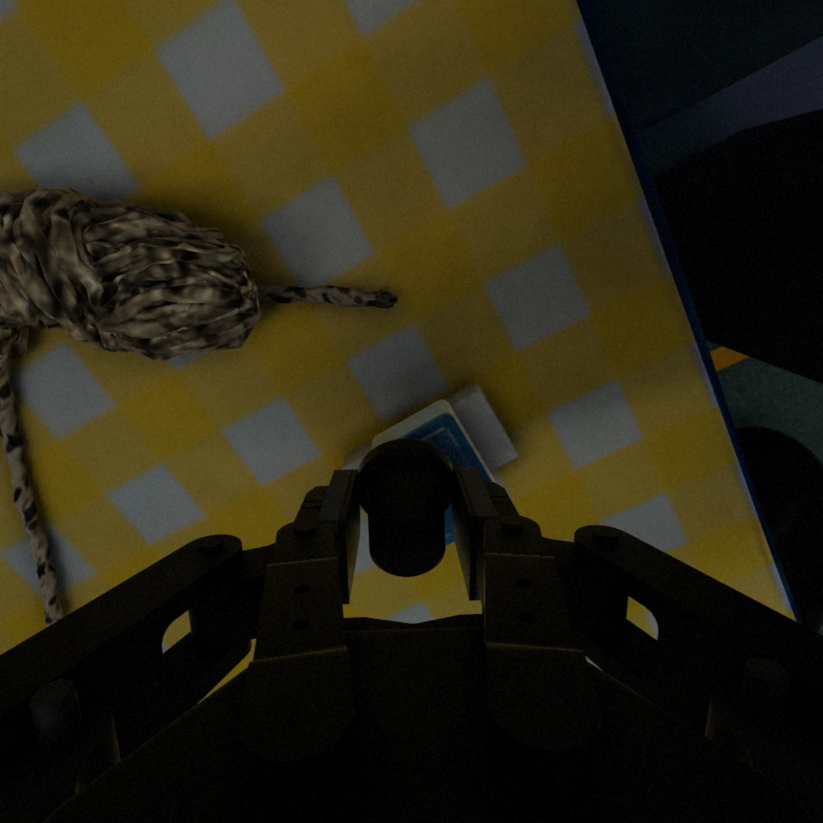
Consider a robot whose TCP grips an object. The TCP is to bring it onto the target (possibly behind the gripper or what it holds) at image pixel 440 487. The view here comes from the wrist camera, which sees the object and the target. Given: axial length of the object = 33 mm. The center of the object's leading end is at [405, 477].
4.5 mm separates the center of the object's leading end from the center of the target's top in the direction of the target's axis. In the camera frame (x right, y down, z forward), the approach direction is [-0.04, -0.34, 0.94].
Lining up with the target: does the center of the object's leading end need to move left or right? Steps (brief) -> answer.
Leading end at [405, 477], target at [440, 487]
Gap along the axis ≈ 4.5 mm
Pushed straight on, it lands at [405, 470]
Its miss has a component of 33.3 px left
Scale that way ≈ 3.02 px/mm
Offset = 33.3 / 3.02 = 11.0 mm
So: right
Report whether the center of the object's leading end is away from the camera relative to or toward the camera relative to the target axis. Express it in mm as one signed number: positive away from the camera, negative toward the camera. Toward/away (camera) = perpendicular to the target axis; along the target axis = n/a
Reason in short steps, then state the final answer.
Leading end at [405, 477], target at [440, 487]
Gap along the axis ≈ 4.5 mm
Pushed straight on, it lands at [405, 470]
Its miss has a component of 20.3 px toward the camera
Scale that way ≈ 2.7 px/mm
Offset = 20.3 / 2.7 = 7.5 mm
So: -7.5
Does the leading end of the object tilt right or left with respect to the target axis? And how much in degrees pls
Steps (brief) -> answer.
Leading end at [405, 477]
30 mm back along its center line: [407, 545]
If it were straight, that would be at [408, 529]
The difference has a component of 3.0 px left
At about 3.73 px/mm, that's 3.0 / 3.73 = 0.8 mm
Its back end leans asin(0.8 / 30) = 2° that way, so its leading end points right
So: right, 2°
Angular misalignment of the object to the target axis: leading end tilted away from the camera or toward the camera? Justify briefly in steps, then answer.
If it were straight, the object would be seen about 27° from end-on
It's seen about 37° from end-on
Its back end leans 37 - 27 = 10° away from the camera, so its leading end points toward the camera
So: toward
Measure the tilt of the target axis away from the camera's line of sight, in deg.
29°
